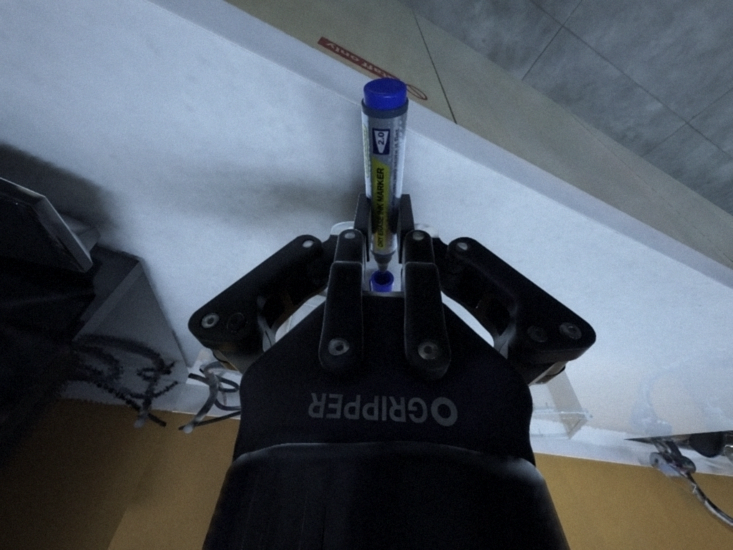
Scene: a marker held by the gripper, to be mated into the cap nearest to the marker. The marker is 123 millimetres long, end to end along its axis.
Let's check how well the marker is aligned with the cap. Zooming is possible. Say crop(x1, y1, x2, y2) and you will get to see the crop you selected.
crop(330, 230, 430, 330)
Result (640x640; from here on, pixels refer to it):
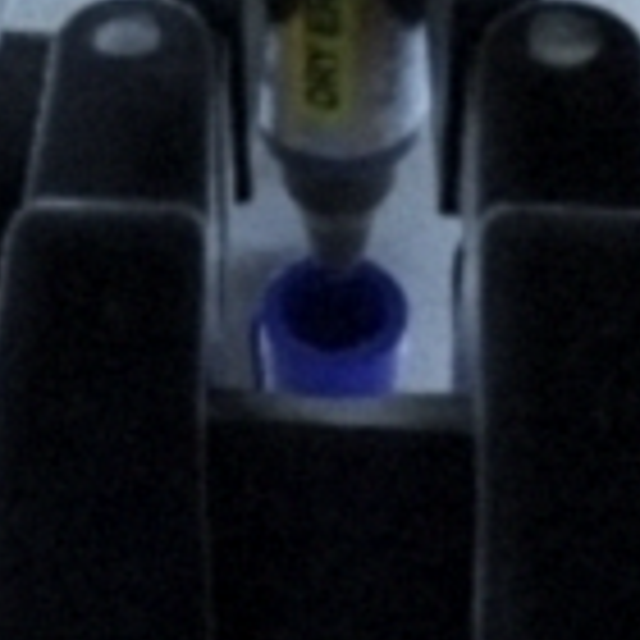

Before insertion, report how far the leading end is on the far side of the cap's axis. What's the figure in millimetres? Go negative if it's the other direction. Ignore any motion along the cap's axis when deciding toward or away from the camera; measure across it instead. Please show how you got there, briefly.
Leading end at (337, 279), cap at (334, 308)
Gap along the axis ≈ 8.0 mm
Pushed straight in, it lands at (336, 319)
Its miss has a component of 11.1 px to the near side
Scale that way ≈ 6.39 px/mm
Offset = 11.1 / 6.39 = 1.7 mm
Answer: -1.7

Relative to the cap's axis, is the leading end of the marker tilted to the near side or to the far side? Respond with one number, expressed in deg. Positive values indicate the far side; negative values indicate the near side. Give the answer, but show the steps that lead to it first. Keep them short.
If it were straight, the marker would be seen about 39° from end-on
It's seen about 35° from end-on
Its rear end leans 39 - 35 = 4° to the near side, so its leading end points to the far side
Answer: 4

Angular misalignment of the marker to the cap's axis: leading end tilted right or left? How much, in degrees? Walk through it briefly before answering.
Leading end at (337, 279)
30 mm back along its center line: (338, 115)
If it were straight, that would be at (340, 101)
The difference has a component of 1.4 px left
At about 9.51 px/mm, that's 1.4 / 9.51 = 0.1 mm
Its rear end leans asin(0.1 / 30) = 0° that way
Answer: 0°
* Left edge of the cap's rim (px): (279, 307)
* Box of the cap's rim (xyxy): [279, 266, 389, 352]
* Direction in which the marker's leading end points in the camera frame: [0.04, 0.57, 0.82]
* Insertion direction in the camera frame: [0.04, 0.62, 0.78]
